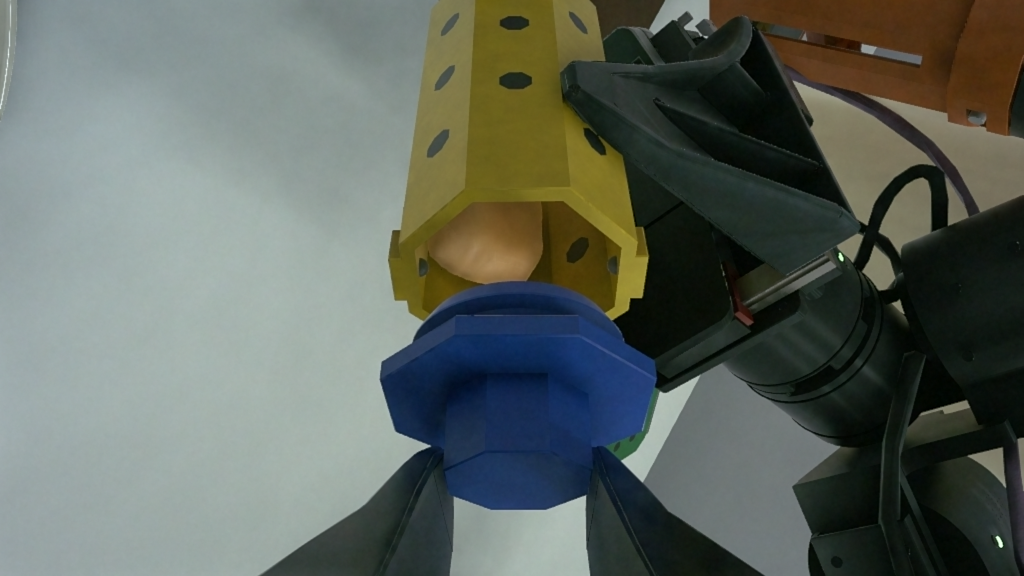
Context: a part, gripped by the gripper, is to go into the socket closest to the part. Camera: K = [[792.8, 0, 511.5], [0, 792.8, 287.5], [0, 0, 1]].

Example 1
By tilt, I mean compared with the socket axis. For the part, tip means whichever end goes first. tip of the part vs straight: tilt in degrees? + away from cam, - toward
-8°

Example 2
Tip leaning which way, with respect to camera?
Toward the camera.
